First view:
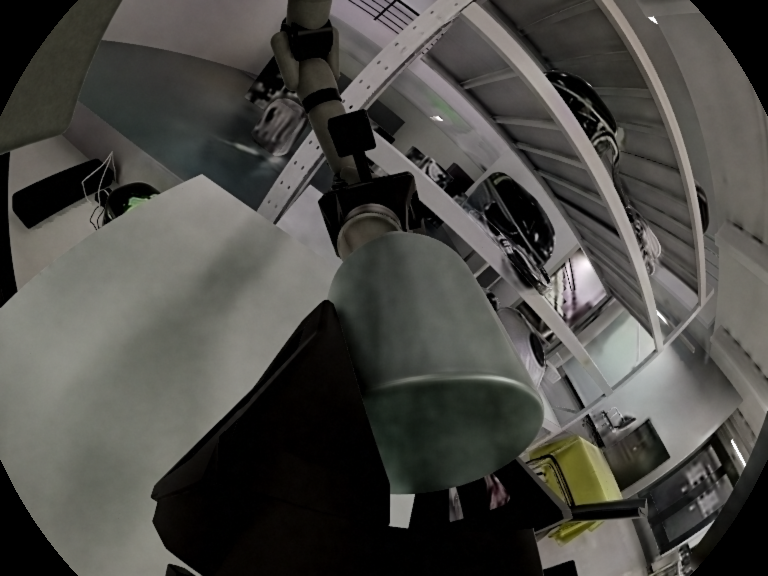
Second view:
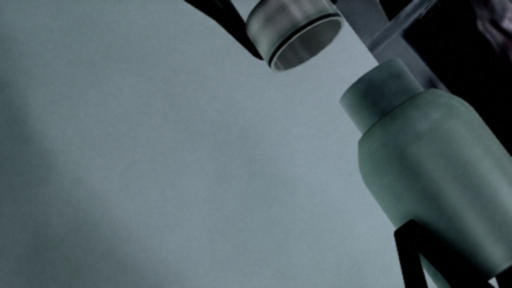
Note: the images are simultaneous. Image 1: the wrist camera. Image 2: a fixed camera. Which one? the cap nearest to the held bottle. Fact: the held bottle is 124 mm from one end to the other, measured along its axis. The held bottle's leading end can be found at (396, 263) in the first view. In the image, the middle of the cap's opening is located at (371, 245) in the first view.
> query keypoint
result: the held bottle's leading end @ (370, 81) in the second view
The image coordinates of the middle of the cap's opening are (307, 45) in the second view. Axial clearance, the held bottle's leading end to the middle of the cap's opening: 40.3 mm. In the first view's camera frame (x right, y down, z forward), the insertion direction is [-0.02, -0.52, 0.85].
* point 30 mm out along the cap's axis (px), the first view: (370, 263)
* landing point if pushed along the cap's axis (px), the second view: (331, 26)
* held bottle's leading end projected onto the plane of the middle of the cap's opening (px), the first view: (393, 239)
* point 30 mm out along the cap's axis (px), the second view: (335, 86)
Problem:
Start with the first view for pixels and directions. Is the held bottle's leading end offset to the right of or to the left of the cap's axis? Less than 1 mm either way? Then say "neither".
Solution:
right
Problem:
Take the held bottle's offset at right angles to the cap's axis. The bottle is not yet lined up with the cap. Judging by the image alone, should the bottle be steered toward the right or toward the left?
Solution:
Toward the left
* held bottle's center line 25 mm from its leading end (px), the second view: (396, 116)
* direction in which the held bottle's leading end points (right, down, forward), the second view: [-0.54, -0.80, 0.27]
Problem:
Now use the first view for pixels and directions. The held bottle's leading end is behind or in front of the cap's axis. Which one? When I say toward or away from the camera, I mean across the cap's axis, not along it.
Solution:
in front
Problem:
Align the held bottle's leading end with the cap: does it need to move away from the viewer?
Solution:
yes
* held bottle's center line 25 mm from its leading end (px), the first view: (399, 283)
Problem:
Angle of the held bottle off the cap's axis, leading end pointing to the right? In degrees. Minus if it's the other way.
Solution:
-1
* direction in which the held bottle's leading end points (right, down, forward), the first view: [-0.03, -0.51, 0.86]
